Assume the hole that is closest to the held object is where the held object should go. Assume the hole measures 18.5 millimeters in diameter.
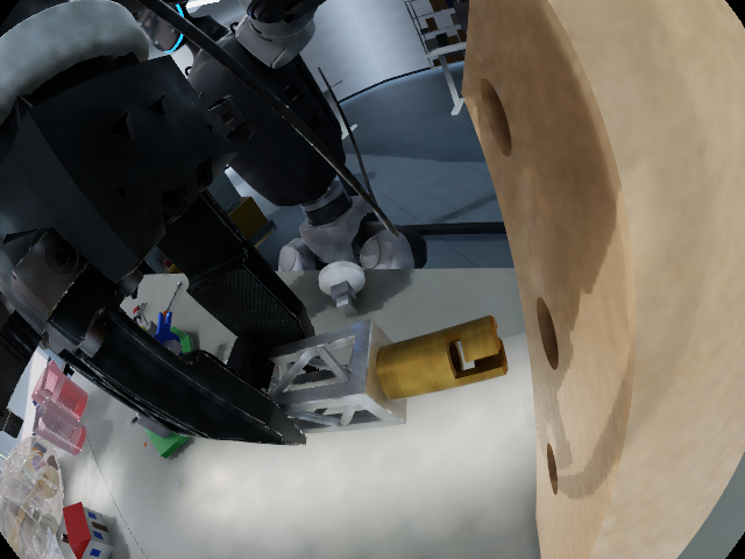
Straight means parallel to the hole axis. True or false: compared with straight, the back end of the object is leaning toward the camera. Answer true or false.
false
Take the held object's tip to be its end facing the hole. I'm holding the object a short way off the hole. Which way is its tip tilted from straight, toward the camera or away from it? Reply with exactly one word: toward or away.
toward
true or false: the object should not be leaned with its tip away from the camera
false
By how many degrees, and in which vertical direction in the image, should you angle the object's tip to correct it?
3.0° down
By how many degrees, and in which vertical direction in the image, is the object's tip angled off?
3.0° up
